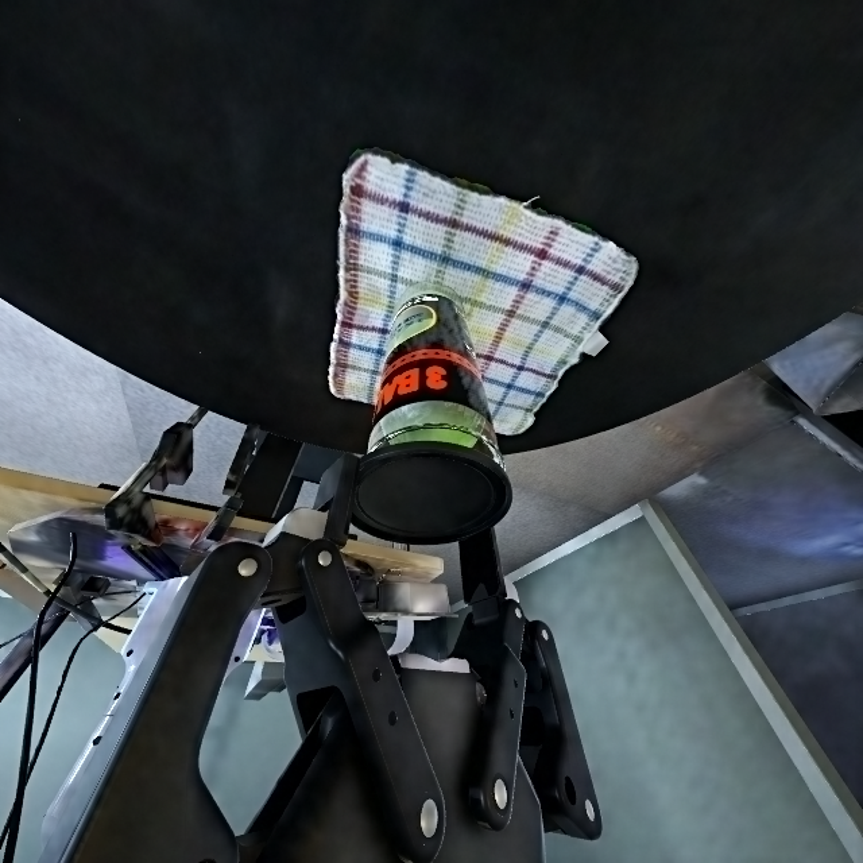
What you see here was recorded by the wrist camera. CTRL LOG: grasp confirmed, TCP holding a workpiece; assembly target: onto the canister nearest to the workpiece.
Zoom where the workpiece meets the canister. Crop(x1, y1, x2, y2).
crop(260, 290, 550, 580)
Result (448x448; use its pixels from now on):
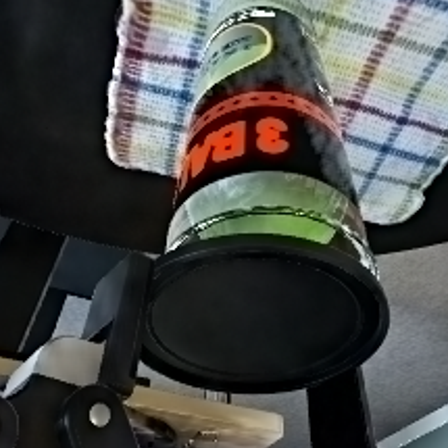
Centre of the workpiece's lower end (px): (255, 321)
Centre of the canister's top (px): (268, 291)
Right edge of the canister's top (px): (378, 289)
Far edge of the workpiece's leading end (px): (257, 381)
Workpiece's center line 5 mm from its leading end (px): (255, 335)
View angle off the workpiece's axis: 57°
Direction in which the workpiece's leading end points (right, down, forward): [-0.02, -0.70, 0.72]
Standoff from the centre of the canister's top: 1.4 cm
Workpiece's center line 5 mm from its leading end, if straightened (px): (255, 335)
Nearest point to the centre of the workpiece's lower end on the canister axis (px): (269, 327)

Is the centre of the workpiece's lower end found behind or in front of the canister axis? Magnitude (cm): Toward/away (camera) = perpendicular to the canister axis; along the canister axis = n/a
In front, 0.3 cm

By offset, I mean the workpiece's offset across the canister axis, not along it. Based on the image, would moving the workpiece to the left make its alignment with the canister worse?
Yes

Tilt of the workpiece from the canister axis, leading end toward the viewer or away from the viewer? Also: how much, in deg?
0°
